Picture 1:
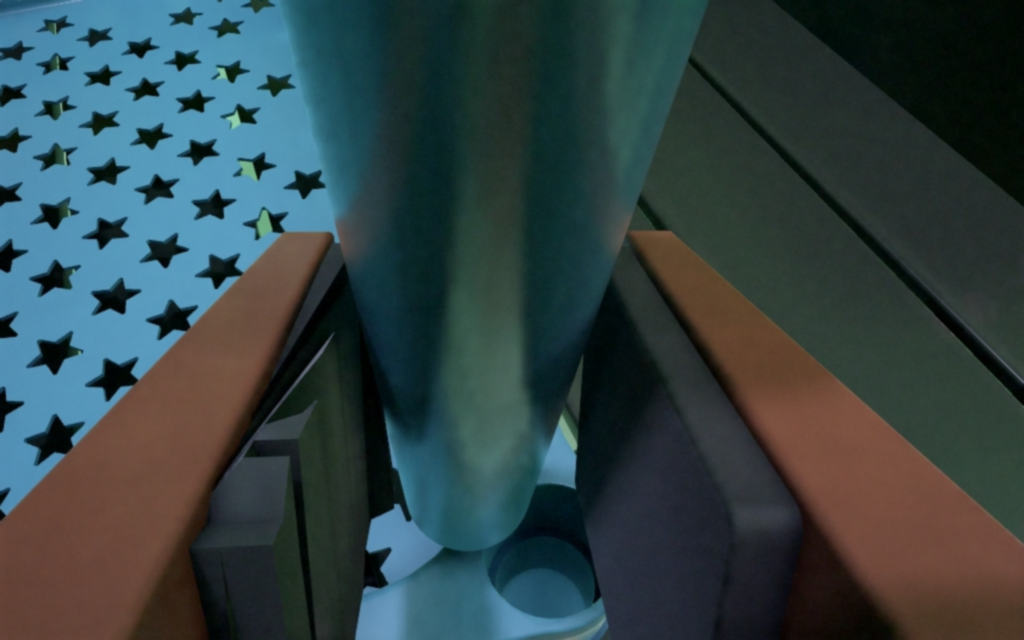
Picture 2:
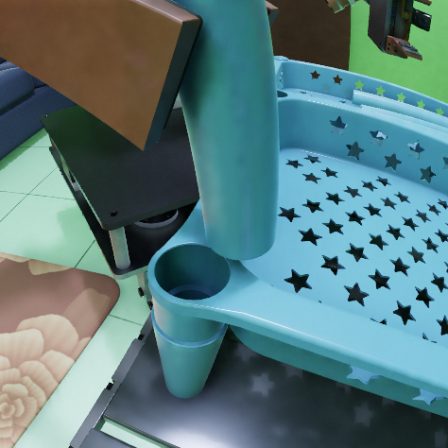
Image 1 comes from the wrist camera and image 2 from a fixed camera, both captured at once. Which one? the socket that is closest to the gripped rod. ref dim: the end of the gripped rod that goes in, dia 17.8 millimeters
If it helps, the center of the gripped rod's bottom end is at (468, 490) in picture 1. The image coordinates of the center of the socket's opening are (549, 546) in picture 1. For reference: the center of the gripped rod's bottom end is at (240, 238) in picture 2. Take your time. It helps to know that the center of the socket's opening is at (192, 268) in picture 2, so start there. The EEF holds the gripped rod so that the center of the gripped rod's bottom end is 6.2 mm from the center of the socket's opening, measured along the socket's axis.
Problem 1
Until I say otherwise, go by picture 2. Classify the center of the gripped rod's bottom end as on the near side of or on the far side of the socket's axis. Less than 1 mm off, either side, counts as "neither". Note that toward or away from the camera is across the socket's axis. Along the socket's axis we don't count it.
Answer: far side
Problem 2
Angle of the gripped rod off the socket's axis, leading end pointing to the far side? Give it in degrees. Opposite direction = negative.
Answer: -0.3
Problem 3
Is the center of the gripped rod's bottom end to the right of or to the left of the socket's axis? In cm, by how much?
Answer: right, 1.2 cm
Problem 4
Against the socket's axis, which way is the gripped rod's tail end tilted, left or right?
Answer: left
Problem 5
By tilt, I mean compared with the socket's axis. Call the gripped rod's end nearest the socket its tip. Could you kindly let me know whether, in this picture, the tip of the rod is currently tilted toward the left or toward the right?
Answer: The tip is tilted toward the right.
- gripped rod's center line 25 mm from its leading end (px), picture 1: (471, 420)
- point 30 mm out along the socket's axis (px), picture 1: (561, 452)
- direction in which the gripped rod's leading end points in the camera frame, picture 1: [-0.07, 0.51, 0.86]
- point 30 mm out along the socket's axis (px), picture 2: (191, 161)
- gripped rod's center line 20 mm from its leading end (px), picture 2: (237, 166)
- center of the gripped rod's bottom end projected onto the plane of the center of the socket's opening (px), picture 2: (238, 256)
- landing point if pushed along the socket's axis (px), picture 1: (470, 507)
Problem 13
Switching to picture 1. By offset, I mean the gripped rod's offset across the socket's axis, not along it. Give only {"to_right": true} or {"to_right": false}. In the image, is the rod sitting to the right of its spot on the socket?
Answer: {"to_right": false}
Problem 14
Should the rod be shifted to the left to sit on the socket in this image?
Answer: No
